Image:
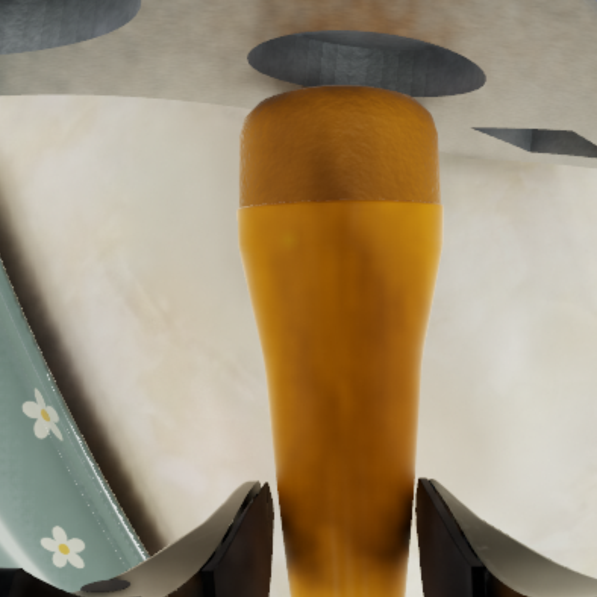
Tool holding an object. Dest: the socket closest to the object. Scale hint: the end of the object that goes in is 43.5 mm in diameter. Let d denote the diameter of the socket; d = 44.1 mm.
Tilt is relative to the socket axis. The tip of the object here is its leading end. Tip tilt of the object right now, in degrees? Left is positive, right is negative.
+6°

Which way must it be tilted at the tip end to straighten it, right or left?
right

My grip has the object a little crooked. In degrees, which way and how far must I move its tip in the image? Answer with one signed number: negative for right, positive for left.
-6°

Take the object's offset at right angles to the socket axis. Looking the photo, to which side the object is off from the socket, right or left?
Left

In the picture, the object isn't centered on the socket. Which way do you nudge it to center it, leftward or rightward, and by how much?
Rightward, 5.3 mm

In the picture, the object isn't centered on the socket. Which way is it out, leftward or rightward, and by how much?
Leftward, 5.3 mm

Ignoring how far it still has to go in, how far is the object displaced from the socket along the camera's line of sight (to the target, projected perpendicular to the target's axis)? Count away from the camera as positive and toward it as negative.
+19.6 mm

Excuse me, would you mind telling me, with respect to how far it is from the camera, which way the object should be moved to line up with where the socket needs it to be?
Nearer the camera
